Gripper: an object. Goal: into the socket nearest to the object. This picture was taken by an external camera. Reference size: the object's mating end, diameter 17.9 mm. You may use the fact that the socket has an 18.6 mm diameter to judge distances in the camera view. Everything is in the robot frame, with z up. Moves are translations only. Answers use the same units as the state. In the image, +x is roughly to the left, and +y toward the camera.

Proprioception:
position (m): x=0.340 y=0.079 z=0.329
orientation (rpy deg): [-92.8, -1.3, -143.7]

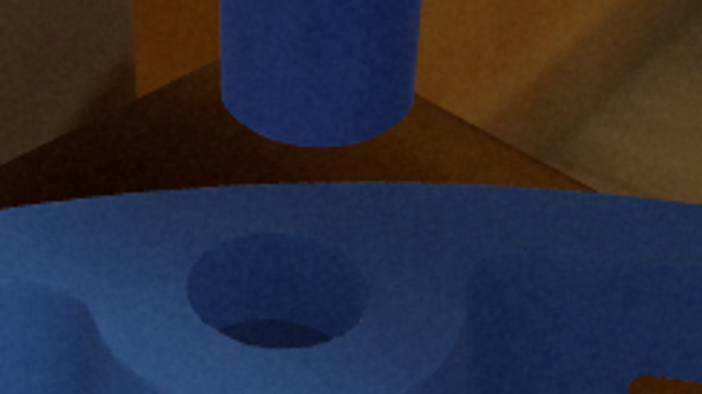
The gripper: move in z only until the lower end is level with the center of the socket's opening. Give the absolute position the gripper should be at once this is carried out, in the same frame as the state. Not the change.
x=0.340 y=0.079 z=0.308
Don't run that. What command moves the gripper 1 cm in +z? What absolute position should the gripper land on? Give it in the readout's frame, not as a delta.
x=0.340 y=0.079 z=0.339
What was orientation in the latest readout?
[-92.8, -1.3, -143.7]
